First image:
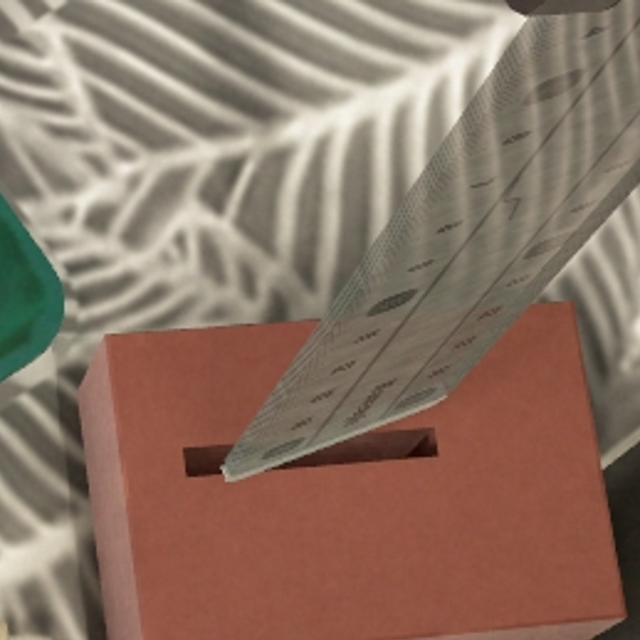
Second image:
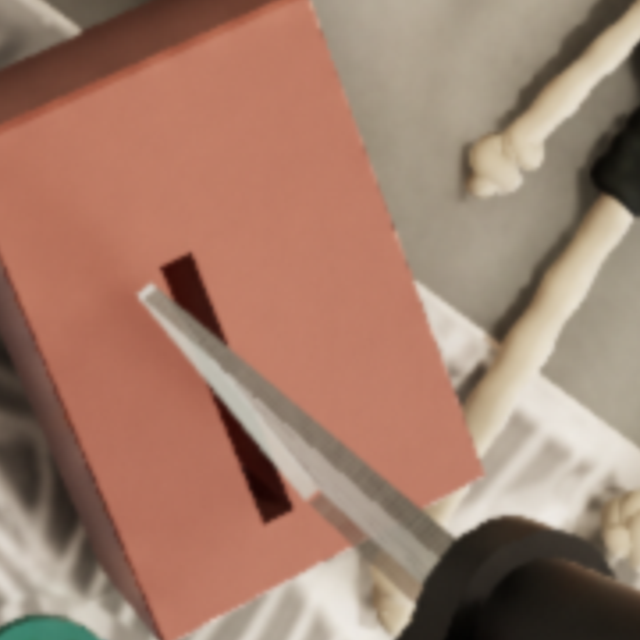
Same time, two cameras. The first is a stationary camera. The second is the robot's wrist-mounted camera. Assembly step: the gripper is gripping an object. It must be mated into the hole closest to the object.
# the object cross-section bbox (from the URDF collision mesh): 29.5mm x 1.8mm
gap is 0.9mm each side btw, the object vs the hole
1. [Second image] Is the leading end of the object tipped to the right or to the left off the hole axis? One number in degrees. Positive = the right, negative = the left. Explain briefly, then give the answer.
Leading end at (222, 386)
50 mm back along its center line: (398, 546)
If it were straight, that would be at (412, 543)
The difference has a component of 14.2 px to the left
At about 11.19 px/mm, that's 14.2 / 11.19 = 1.3 mm
Its rear end leans asin(1.3 / 50) = 1° that way, so its leading end points to the right
Final answer: 1
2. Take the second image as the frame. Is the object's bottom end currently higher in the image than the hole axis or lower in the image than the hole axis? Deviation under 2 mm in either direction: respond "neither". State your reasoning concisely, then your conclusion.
Leading end at (222, 386), hole at (228, 390)
Gap along the axis ≈ 2.7 mm
Pushed straight in, it lands at (214, 379)
Its miss has a component of 12.2 px toward the top of the picture
Scale that way ≈ 9.19 px/mm
Offset = 12.2 / 9.19 = 1.3 mm
Final answer: neither
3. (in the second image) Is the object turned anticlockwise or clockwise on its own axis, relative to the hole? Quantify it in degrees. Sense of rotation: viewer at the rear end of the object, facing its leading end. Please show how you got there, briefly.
Across its leading end, its midline runs from (215, 392) to (228, 380)
Matched to the hole, that would run from (214, 390) to (229, 382)
So it's rolled about 16° anticlockwise
Final answer: Anticlockwise, 16°
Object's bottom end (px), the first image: (330, 437)
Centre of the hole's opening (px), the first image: (311, 452)
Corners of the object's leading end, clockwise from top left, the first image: (219, 471), (431, 390), (437, 404), (225, 485)
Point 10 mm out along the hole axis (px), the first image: (330, 430)
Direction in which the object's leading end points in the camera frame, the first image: [-0.18, 0.27, 0.95]
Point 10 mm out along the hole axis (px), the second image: (259, 416)
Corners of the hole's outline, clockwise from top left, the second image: (160, 267), (191, 252), (293, 509), (263, 525)
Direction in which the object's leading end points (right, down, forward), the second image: [-0.33, -0.14, 0.93]
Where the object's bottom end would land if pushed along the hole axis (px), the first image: (325, 443)
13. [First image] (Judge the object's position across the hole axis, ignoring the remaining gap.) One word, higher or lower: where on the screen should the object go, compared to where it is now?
lower
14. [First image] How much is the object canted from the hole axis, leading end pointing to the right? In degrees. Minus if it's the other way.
0
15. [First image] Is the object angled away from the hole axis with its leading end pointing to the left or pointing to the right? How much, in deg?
0°
